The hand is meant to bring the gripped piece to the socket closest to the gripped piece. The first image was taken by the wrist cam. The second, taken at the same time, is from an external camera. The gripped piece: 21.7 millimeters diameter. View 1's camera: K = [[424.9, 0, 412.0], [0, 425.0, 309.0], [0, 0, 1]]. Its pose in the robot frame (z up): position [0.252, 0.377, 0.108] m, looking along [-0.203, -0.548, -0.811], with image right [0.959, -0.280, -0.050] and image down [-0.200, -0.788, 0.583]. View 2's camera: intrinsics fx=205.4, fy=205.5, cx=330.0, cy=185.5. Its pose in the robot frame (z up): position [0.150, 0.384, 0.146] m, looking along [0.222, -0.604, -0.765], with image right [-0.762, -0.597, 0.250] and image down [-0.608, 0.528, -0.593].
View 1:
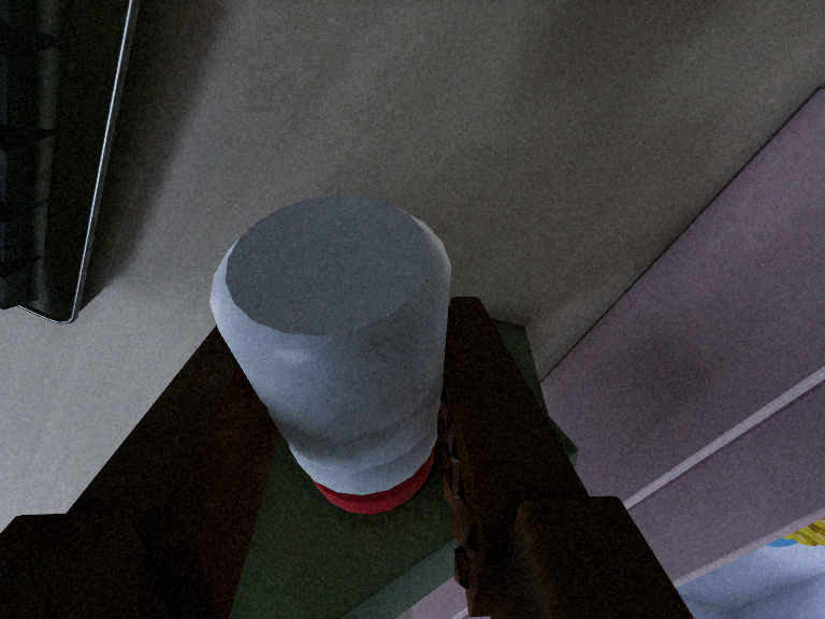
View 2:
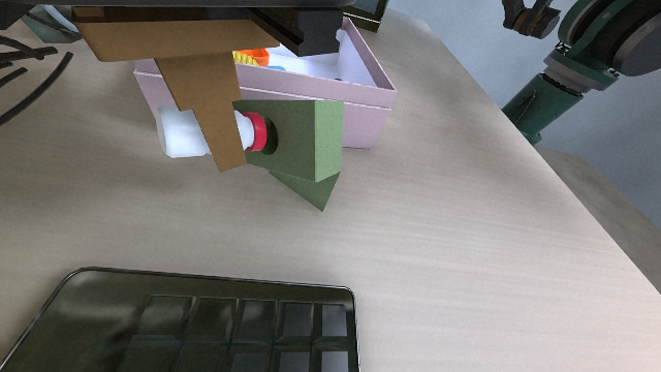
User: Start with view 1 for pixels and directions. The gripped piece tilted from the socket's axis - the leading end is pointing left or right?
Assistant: left
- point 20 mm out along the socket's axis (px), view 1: (340, 392)
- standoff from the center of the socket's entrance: 4.8 mm
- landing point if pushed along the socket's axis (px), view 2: (265, 131)
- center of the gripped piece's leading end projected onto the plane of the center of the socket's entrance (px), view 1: (380, 458)
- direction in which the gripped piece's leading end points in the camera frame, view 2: [0.70, -0.18, 0.69]
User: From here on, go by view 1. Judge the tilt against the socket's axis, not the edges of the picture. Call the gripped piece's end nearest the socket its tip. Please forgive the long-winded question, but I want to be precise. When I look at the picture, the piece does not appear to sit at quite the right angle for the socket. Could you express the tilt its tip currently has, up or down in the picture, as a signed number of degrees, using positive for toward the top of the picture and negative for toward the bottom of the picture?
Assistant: -2°
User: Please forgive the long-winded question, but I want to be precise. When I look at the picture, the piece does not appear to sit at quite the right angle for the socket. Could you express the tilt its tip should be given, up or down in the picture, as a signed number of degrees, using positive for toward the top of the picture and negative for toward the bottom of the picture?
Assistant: +2°
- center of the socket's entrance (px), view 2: (264, 135)
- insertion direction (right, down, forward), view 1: [0.22, 0.61, 0.76]
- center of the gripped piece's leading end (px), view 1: (372, 449)
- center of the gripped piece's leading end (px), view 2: (258, 132)
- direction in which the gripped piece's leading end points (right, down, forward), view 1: [0.02, 0.64, 0.76]
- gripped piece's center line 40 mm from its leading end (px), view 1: (336, 285)
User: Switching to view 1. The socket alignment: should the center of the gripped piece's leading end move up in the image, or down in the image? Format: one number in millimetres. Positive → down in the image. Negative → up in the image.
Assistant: -2.8
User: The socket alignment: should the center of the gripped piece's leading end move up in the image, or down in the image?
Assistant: up
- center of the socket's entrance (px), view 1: (378, 443)
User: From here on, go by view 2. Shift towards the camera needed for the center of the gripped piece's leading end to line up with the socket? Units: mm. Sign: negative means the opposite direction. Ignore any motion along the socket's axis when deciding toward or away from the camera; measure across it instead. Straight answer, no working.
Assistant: -1.4
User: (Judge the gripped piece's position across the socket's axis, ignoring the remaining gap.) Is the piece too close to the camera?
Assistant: Yes.
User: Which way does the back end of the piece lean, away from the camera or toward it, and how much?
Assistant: Away from the camera, 10 degrees.
